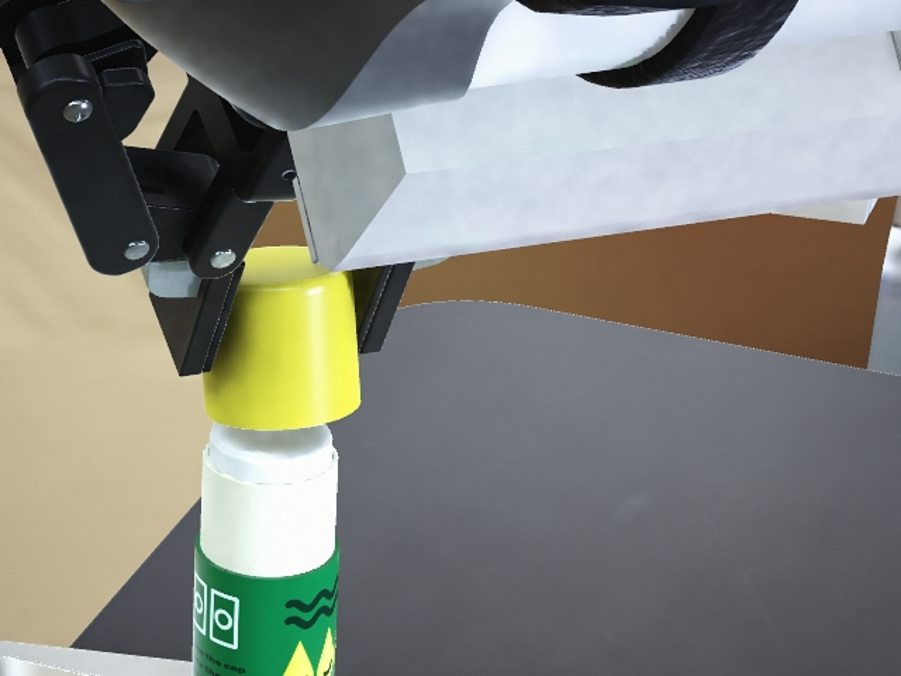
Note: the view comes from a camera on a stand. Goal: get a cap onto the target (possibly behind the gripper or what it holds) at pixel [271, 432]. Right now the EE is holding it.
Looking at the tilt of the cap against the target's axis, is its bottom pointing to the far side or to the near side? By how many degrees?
near side, 9 degrees

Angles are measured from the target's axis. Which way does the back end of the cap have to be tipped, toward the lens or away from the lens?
Toward the lens

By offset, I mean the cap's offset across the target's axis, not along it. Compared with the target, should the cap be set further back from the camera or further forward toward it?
Further forward

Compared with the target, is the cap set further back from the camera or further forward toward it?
Further back
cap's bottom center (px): [282, 406]
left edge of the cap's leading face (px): [204, 410]
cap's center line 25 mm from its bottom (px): [275, 286]
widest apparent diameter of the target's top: 123 px
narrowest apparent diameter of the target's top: 56 px
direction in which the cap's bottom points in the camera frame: [0.05, 0.96, 0.29]
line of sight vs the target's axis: 63 degrees
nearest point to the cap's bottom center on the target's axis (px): [272, 410]
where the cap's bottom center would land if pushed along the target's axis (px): [282, 428]
